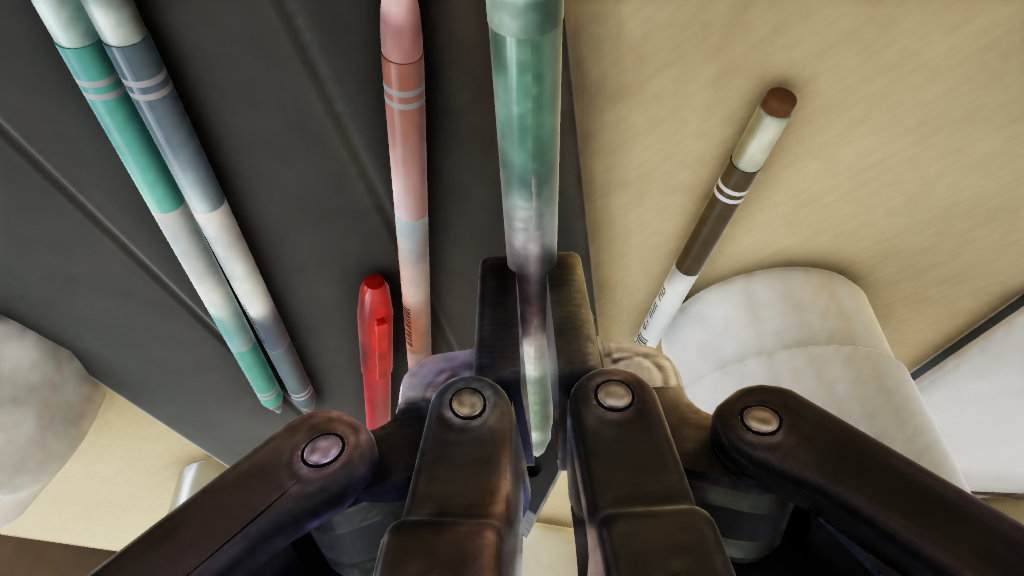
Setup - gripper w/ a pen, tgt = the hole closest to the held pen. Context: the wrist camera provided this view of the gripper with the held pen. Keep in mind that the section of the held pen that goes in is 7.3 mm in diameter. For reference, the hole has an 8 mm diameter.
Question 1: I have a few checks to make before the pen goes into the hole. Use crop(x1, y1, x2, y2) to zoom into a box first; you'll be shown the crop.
crop(480, 410, 580, 510)
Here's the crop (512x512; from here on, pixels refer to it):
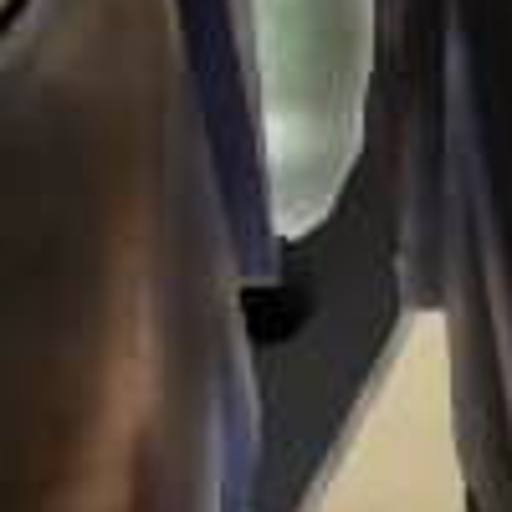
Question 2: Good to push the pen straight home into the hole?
No. Swing the pen's rear end 7° right and 3° farther from the camera, pivoting on its leading end. Move the pen 1.0 mm left and 2.5 mm farther from the camera. Then push it straight in.
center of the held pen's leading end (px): (292, 227)
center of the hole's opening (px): (259, 285)
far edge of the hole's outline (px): (275, 231)
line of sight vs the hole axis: 21°
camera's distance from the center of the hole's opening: 22.2 cm
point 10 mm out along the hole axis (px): (275, 230)
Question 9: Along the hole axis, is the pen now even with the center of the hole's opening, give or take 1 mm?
no
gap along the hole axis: 17.4 mm
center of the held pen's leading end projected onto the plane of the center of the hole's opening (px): (262, 325)
